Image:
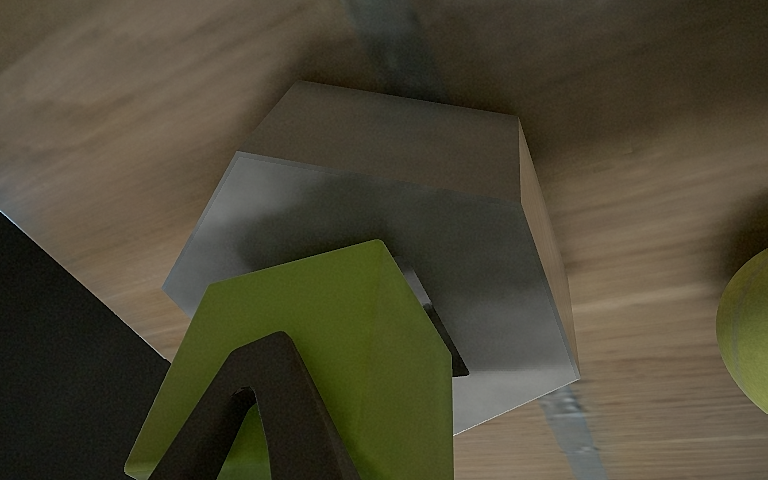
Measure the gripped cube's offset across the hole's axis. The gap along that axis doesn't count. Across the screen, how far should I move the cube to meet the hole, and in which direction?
9 mm to the right
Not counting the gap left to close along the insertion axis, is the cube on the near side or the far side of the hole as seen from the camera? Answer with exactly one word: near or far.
near
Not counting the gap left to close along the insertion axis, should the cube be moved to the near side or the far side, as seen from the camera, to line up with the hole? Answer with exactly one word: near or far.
far
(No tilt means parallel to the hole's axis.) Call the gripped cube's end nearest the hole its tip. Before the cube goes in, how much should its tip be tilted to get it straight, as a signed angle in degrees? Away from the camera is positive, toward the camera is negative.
+2°
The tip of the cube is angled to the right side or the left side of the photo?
It is angled to the left side.
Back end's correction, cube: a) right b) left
b
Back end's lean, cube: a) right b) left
a
